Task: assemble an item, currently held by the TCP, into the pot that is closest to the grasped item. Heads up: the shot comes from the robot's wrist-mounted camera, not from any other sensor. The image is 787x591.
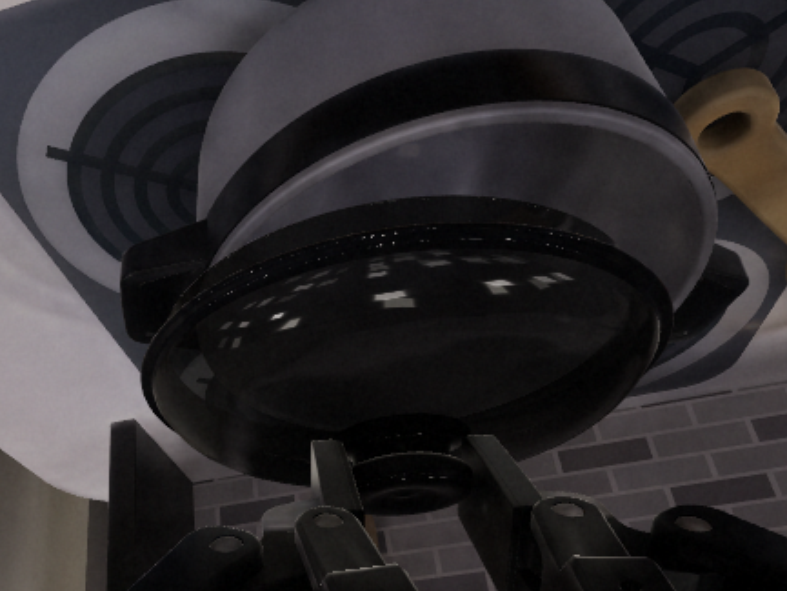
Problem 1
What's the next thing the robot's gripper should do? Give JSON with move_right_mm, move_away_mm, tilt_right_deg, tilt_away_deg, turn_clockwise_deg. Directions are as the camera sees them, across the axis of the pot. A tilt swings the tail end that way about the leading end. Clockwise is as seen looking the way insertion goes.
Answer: {"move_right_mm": 14.0, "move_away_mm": 6.3, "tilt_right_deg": 4, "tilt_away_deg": -4, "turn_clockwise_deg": 0}
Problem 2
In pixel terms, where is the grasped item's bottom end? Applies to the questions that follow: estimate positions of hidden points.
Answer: (388, 347)
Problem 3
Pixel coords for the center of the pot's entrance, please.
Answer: (442, 321)
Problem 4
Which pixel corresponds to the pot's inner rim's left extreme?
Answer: (222, 373)
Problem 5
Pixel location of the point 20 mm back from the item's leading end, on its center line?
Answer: (397, 422)
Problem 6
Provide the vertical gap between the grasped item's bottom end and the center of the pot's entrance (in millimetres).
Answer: 8.0 mm
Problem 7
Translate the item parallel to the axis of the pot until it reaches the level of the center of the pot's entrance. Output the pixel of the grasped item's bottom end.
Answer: (383, 321)
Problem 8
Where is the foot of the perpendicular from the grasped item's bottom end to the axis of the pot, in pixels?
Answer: (448, 347)
